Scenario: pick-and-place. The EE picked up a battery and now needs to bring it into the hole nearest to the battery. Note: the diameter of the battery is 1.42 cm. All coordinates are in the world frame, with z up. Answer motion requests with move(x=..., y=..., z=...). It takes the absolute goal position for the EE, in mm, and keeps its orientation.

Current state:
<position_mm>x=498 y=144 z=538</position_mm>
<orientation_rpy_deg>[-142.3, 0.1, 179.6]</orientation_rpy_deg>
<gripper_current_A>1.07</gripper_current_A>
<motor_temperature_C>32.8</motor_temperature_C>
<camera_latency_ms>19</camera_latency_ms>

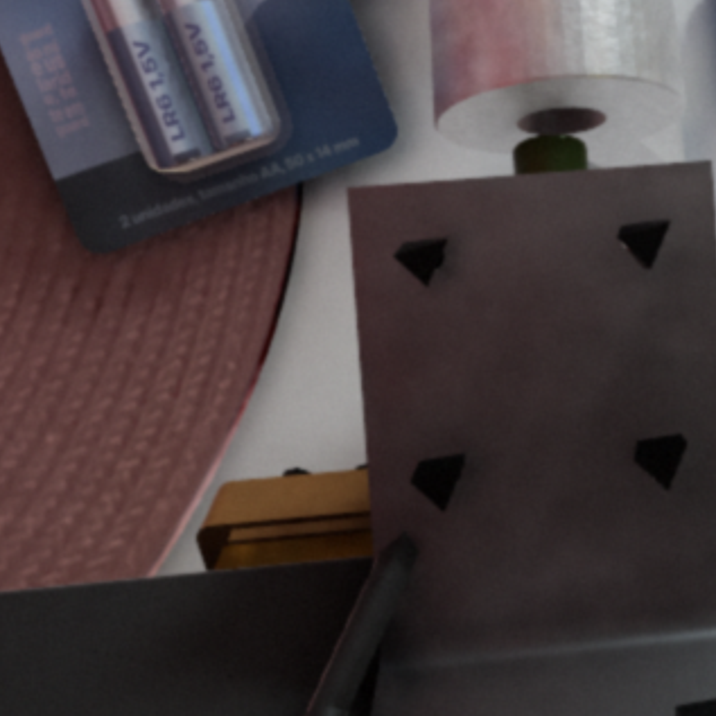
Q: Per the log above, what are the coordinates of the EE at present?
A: x=498 y=144 z=538
